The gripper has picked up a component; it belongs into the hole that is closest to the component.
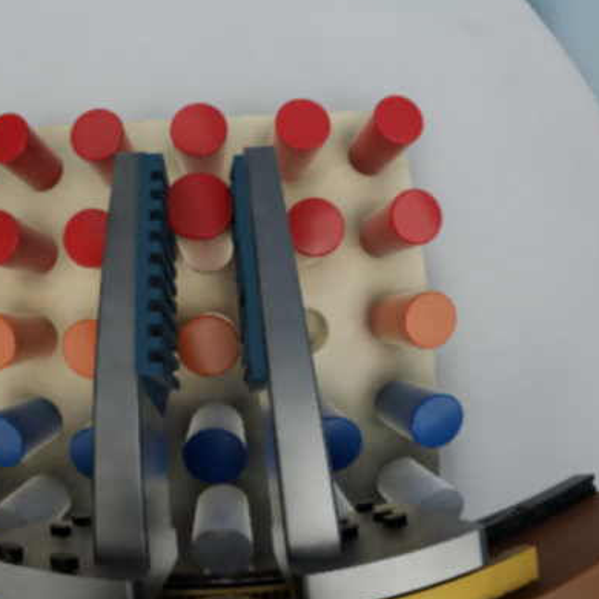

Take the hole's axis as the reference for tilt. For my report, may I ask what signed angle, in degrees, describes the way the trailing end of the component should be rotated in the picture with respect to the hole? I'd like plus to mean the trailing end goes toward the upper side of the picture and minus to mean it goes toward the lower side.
-4.8°
